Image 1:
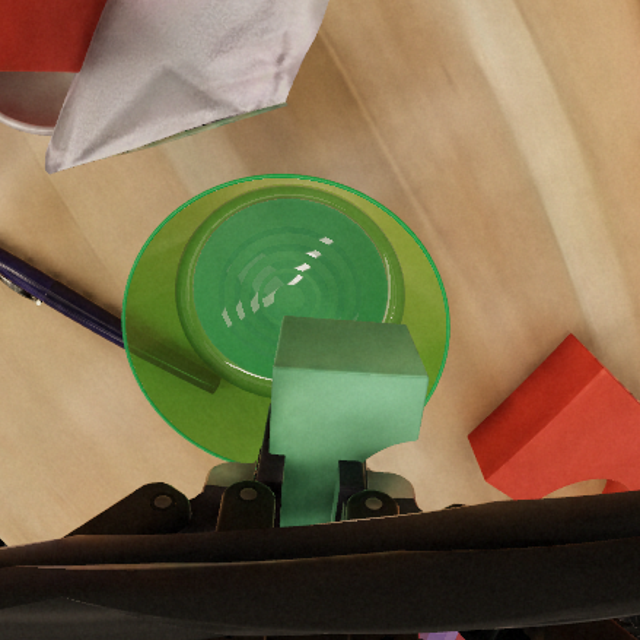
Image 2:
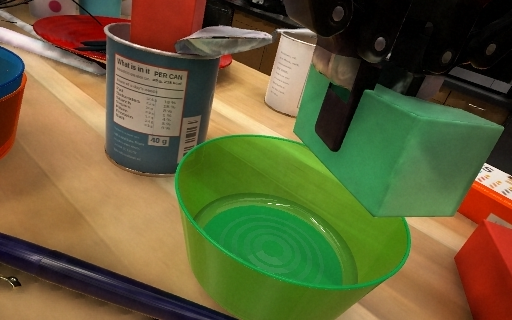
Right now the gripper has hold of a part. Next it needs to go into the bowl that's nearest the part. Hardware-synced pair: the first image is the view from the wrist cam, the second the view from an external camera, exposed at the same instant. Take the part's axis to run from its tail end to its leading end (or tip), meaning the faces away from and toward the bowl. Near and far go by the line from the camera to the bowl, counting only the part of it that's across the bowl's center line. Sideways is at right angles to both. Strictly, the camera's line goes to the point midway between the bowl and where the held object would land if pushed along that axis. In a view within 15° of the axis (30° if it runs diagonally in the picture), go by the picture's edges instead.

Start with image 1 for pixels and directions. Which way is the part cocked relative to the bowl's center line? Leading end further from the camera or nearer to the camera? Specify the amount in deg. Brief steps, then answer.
If it were straight, the part would be seen about 36° from end-on
It's seen about 32° from end-on
Its tail end leans 36 - 32 = 4° nearer to the camera, so its leading end points further from the camera
Final answer: Further, 4 degrees
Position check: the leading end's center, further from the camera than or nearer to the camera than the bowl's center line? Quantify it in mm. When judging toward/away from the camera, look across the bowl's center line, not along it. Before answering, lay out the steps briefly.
Image 1: leading end at (334, 425), bowl at (283, 343)
Image 2: leading end at (359, 167), bowl at (293, 189)
Let g be the gap along the axis, d the offset away from image 1's camera, and s the offset to the right in image 1
s ≈ 18.3 mm
In image 1 it looks 24.4 mm out along the axis: 0.45 g + 0.89 d - 0.1 s = 24.4
In image 2 it looks 19.4 mm out along the axis: 0.85 g - 0.43 d + 0.3 s = 19.4
Solving: g = 24.9 mm, d = 16.9 mm
Final answer: Further, 16.9 mm
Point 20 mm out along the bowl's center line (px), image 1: (279, 372)
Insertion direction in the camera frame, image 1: [0.00, -0.33, 0.94]
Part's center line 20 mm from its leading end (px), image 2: (375, 127)
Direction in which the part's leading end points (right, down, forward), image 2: [-0.20, 0.88, 0.43]
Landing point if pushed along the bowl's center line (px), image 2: (339, 209)
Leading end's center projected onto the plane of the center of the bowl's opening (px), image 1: (332, 386)
